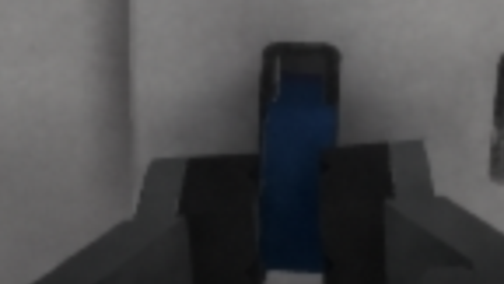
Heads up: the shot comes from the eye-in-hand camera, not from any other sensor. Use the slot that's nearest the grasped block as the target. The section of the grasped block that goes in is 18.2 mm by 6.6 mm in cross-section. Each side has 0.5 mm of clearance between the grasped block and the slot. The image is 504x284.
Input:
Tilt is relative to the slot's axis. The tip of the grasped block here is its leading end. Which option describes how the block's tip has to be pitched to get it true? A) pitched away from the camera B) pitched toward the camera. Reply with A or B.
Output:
A

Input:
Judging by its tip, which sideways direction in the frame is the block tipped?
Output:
Left

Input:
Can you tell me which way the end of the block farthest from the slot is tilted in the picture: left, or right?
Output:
Right

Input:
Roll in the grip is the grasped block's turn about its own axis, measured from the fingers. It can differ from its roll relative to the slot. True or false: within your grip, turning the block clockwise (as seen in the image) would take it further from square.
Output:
True

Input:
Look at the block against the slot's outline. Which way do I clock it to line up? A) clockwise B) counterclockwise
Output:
B
